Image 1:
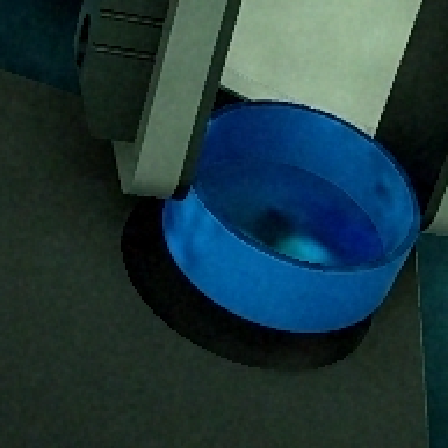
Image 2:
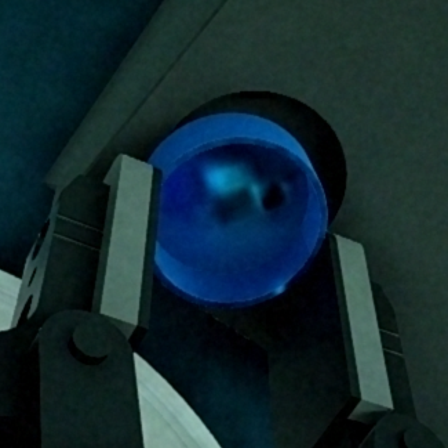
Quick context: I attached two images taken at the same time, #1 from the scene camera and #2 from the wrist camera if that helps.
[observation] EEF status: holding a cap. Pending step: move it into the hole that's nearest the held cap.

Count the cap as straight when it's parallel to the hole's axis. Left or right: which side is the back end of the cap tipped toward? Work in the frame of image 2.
Right
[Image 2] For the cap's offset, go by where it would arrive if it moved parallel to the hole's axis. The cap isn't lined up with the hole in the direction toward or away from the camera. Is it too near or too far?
Too far
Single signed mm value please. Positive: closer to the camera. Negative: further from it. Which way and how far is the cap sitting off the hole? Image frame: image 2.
-0.9
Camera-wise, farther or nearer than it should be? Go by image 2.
Farther
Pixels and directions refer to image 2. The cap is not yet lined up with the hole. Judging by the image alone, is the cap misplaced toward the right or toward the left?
Toward the left
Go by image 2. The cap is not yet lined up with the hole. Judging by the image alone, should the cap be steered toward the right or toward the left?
Toward the right
